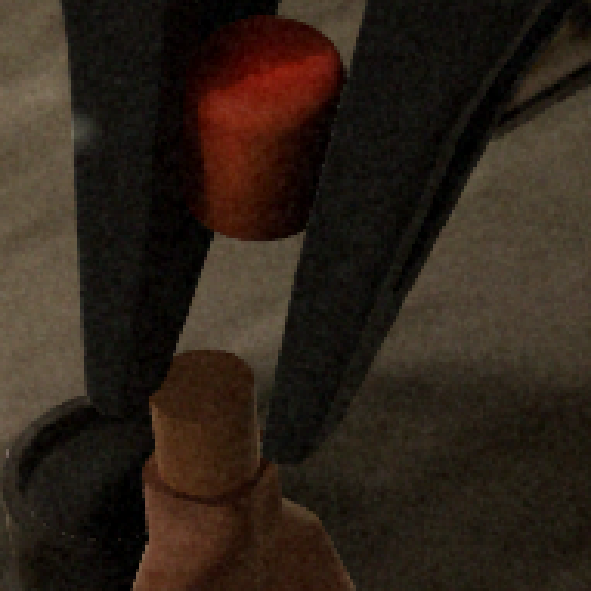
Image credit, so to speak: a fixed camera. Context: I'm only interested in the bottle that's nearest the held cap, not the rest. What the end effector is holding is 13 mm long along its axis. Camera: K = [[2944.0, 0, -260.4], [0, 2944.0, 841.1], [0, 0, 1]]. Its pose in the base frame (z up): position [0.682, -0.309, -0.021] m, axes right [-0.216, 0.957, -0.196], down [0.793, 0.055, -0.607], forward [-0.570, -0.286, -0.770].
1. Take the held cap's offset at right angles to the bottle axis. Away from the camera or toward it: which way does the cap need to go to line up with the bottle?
away

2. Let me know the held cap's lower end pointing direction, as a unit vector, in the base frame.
[-0.11, -0.11, -0.99]

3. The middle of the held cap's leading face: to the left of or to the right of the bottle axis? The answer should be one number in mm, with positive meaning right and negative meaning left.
+6.2

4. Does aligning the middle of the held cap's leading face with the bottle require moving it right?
no

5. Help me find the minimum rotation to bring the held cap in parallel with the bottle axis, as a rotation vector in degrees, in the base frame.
[6, -7, 0]

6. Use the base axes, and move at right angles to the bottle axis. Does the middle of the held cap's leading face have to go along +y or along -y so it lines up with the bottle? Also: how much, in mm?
7.6 mm -y

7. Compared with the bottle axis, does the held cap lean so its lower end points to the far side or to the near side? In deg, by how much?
8° to the far side

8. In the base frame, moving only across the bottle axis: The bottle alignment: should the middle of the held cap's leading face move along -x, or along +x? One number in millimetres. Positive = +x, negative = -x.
-7.1

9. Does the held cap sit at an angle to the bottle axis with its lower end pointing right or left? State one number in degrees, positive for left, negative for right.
+5

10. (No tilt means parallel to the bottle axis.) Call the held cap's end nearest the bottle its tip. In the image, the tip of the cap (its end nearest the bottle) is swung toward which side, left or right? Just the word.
left
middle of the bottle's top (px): (201,385)
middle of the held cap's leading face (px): (259,188)
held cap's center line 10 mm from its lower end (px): (264,97)
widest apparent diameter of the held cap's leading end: 162 px
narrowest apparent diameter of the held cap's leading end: 120 px
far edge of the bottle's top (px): (198,348)
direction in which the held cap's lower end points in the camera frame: [0.11, 0.50, 0.86]
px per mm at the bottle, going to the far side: 7.9
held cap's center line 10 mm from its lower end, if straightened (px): (251,87)
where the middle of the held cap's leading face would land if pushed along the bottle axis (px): (278,443)
